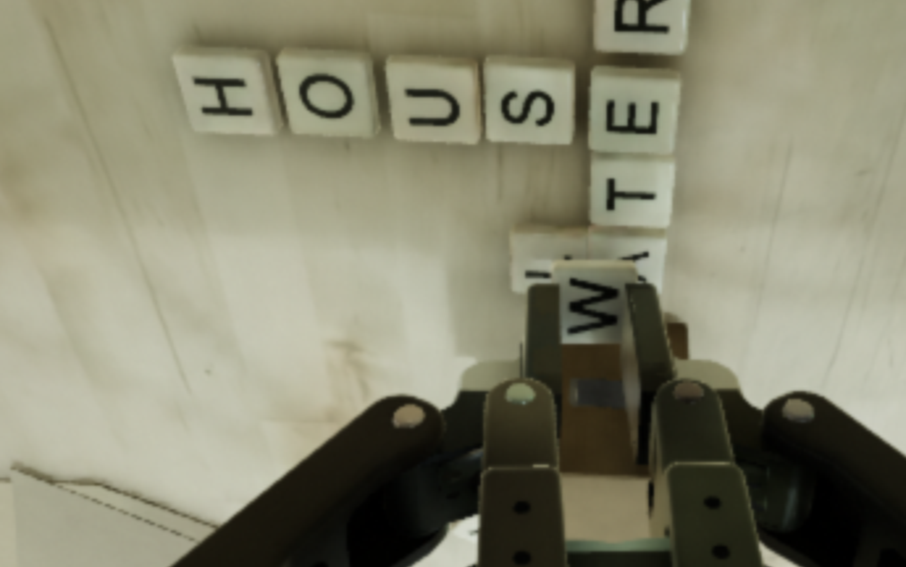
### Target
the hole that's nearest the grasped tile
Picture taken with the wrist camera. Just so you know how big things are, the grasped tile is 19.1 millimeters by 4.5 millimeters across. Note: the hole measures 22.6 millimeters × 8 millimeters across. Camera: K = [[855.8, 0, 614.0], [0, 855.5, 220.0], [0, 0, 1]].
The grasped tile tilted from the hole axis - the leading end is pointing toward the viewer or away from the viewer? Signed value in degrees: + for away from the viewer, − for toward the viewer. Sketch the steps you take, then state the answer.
Leading end at [591, 340]
10 mm back along its center line: [593, 300]
If it were straight, that would be at [592, 307]
The difference has a component of 8.3 px away from the viewer
At about 2.99 px/mm, that's 8.3 / 2.99 = 2.8 mm
Its rear end leans asin(2.8 / 10) = 16° that way, so its leading end points toward the viewer
Final answer: -16
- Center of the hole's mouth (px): [623, 394]
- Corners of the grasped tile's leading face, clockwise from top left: [549, 335], [632, 335], [634, 344], [550, 345]
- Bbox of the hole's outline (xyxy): [575, 379, 670, 409]
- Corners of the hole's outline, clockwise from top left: [577, 379], [669, 384], [670, 409], [575, 404]
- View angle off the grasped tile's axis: 62°
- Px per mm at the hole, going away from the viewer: 3.1
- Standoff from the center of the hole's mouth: 17.0 mm
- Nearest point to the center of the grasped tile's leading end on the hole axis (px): [626, 342]
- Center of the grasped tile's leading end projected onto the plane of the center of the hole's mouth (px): [589, 391]
